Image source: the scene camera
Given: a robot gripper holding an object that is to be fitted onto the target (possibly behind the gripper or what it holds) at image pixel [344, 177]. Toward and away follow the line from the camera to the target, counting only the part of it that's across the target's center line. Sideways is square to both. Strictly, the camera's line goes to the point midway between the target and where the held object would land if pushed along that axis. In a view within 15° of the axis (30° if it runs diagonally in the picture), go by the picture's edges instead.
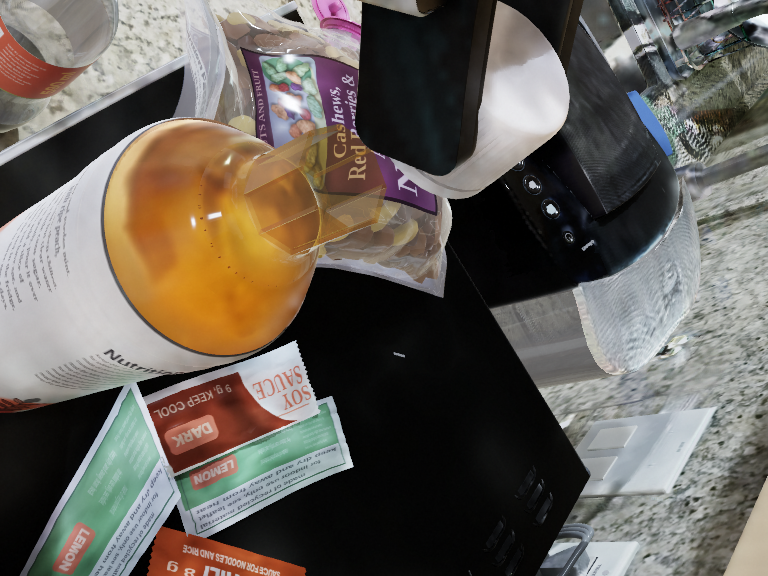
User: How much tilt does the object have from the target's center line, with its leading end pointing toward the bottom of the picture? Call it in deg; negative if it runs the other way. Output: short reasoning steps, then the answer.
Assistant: Leading end at (435, 130)
20 mm back along its center line: (498, 75)
If it were straight, that would be at (512, 94)
The difference has a component of 23.1 px toward the top of the picture
At about 5.47 px/mm, that's 23.1 / 5.47 = 4.2 mm
Its tail end leans asin(4.2 / 20) = 12° that way, so its leading end points toward the bottom of the picture
So: 12
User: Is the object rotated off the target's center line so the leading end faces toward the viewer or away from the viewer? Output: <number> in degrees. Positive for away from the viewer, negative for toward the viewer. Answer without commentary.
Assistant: 3
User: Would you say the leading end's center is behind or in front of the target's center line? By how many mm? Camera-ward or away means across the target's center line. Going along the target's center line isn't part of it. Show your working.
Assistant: Leading end at (435, 130), target at (344, 177)
Gap along the axis ≈ 28.8 mm
Pushed straight on, it lands at (342, 174)
Its miss has a component of 1.4 px toward the viewer
Scale that way ≈ 3.14 px/mm
Offset = 1.4 / 3.14 = 0.4 mm
So: In front, 0.4 mm
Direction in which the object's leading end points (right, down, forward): [-0.54, 0.38, 0.75]
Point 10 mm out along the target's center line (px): (375, 163)
